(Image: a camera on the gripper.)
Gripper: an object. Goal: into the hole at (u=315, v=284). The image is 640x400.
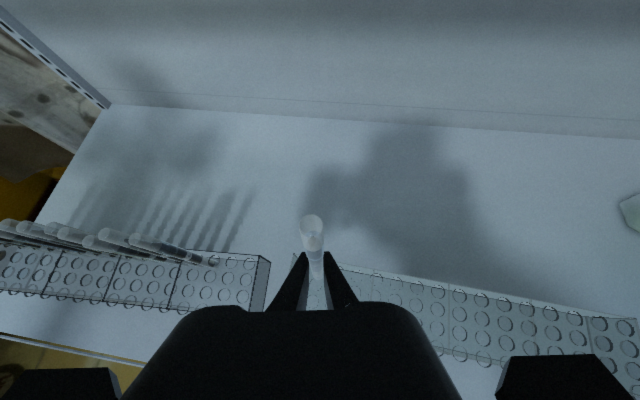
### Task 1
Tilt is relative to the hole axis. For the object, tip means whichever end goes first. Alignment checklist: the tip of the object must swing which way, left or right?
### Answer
right

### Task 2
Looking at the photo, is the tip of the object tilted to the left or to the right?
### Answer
To the left.

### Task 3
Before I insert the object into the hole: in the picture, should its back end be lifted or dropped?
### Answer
Dropped

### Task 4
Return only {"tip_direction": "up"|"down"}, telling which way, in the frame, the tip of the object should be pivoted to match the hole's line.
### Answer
{"tip_direction": "up"}

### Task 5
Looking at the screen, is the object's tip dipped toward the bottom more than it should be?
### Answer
Yes

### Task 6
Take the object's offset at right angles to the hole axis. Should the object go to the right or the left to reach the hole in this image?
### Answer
The left

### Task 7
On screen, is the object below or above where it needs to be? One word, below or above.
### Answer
above

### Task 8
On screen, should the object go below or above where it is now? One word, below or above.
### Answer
below

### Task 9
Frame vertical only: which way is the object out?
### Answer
Toward the top
